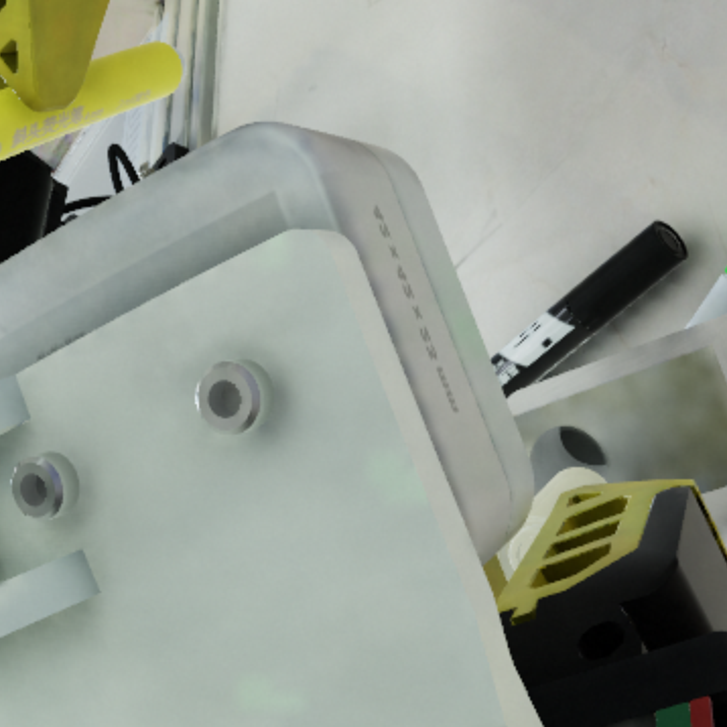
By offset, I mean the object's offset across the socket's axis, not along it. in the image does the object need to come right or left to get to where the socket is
left
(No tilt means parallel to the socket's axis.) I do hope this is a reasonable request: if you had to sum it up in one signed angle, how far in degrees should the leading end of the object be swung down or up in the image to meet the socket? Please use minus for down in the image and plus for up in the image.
+8°
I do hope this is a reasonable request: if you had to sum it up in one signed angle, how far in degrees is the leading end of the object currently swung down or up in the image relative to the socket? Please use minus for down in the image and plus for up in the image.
-8°
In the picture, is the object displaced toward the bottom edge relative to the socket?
Yes
